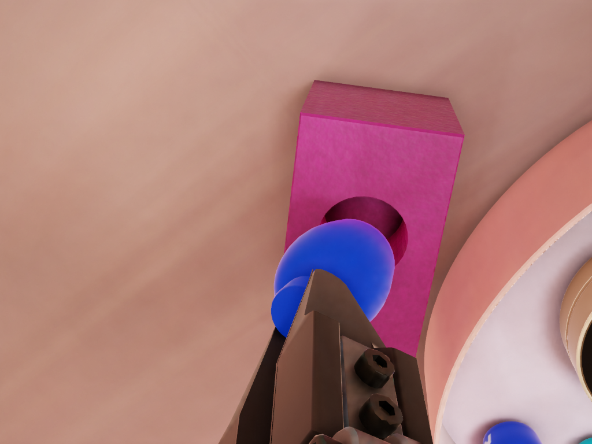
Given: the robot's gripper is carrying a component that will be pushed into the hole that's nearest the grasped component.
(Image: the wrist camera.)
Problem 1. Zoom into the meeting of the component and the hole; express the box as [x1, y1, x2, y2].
[220, 120, 460, 360]
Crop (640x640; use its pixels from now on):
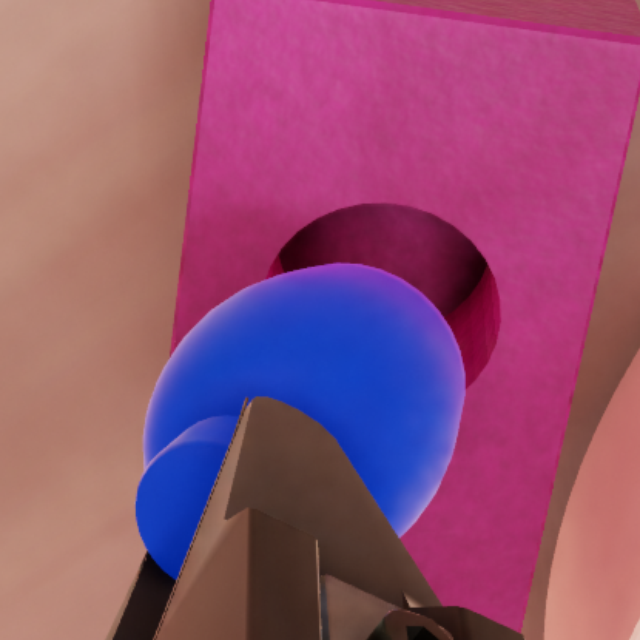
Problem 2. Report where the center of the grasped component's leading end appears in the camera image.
[354, 372]
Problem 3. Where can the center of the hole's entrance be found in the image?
[379, 314]
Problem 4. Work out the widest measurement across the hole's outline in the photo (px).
241
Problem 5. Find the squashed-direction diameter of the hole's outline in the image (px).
217
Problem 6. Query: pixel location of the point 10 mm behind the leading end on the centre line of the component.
[324, 402]
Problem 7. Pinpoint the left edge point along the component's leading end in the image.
[246, 355]
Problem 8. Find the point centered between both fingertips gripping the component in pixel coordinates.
[233, 480]
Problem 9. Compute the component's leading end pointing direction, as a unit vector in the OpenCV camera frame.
[0.37, -0.24, 0.90]
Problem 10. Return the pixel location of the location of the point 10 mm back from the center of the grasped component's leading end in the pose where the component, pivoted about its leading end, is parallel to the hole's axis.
[351, 418]
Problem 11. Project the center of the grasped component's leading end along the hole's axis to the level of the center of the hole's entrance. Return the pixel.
[362, 266]
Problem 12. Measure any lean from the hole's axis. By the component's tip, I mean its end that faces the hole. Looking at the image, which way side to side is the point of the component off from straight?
Right
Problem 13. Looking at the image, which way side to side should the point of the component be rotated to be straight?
Left
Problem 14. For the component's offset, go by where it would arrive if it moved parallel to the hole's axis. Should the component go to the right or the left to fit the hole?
It should go to the right.
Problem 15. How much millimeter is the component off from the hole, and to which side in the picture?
2.3 mm to the left
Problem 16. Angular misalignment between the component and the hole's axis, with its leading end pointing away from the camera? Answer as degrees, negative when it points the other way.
7.6
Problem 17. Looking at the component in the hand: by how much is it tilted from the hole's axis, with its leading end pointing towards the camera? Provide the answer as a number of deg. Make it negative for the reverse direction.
-7.6
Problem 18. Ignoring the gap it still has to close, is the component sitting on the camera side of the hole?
Yes
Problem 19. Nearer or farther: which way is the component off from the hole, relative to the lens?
Nearer
